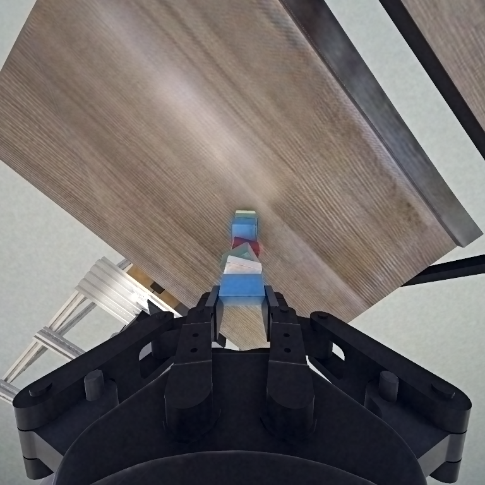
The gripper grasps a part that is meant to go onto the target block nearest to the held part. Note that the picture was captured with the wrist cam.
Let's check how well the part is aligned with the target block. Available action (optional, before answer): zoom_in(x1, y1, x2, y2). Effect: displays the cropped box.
zoom_in(210, 210, 310, 310)
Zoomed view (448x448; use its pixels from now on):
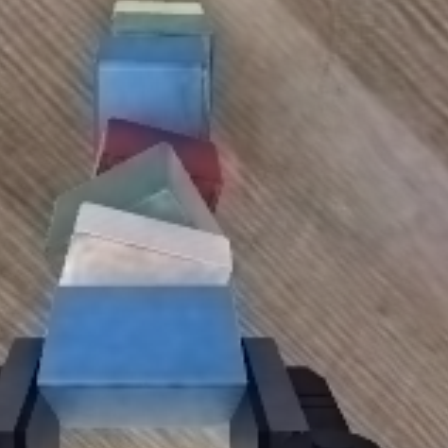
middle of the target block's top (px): (134, 315)
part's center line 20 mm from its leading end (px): (143, 426)
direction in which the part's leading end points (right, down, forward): [0.01, -0.34, 0.94]
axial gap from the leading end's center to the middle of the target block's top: 17.4 mm
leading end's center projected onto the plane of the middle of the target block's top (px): (145, 305)
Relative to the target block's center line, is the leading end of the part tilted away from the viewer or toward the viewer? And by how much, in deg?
toward, 1.2°
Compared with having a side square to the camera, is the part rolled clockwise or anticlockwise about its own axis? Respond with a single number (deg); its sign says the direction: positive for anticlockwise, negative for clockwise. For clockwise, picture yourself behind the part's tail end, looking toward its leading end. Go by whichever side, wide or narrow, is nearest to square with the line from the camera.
1.3
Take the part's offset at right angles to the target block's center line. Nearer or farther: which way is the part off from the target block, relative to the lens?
Nearer
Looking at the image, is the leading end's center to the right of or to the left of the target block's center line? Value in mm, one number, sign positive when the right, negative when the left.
2.0
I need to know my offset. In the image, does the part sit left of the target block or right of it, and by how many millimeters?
Right of it, 2.0 mm
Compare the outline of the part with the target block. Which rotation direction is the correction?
Clockwise
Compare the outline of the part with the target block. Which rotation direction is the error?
Counterclockwise
